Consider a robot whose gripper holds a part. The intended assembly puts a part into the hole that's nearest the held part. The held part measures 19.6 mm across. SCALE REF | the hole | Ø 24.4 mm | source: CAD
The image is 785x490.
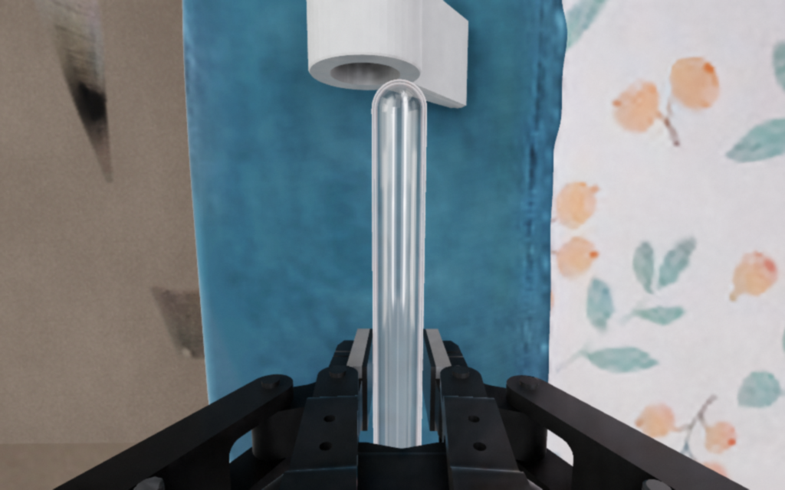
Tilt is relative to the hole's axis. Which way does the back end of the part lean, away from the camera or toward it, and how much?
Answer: Away from the camera, 2 degrees.
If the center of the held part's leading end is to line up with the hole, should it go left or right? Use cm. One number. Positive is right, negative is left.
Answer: -1.19
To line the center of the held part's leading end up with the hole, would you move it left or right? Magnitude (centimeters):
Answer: Left, 1.19 cm
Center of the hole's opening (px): (365, 74)
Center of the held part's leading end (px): (399, 80)
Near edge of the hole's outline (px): (363, 62)
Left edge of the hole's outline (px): (330, 74)
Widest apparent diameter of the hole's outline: 70 px
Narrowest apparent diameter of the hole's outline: 22 px
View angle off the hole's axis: 73°
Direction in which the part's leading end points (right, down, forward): [0.00, -0.99, -0.16]
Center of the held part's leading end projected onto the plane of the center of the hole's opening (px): (399, 76)
